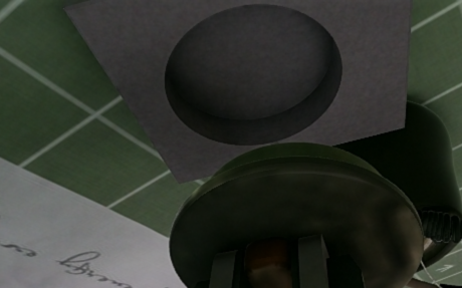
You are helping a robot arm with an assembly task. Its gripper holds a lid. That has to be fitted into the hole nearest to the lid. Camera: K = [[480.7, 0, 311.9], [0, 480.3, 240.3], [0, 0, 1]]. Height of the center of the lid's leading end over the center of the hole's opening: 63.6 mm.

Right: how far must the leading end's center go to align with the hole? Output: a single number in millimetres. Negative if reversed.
-3.1
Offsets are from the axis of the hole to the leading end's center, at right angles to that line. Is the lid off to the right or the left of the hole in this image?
The right
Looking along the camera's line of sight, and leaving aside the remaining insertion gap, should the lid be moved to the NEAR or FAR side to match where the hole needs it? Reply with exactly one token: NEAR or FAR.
FAR
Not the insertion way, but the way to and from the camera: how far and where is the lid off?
13.5 mm too close to the camera
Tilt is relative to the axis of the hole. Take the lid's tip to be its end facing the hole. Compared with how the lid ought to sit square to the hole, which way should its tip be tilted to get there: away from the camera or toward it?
Toward it
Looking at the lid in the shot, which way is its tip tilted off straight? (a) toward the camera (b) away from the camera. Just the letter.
b
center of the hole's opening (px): (256,85)
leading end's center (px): (297,218)
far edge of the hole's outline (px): (270,143)
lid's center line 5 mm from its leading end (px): (297,233)
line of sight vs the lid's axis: 47 deg
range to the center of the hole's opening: 17.4 cm
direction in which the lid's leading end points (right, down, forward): [-0.04, -0.76, 0.65]
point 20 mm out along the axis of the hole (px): (265,129)
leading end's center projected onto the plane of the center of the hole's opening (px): (258,51)
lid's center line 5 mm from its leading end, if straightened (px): (300,235)
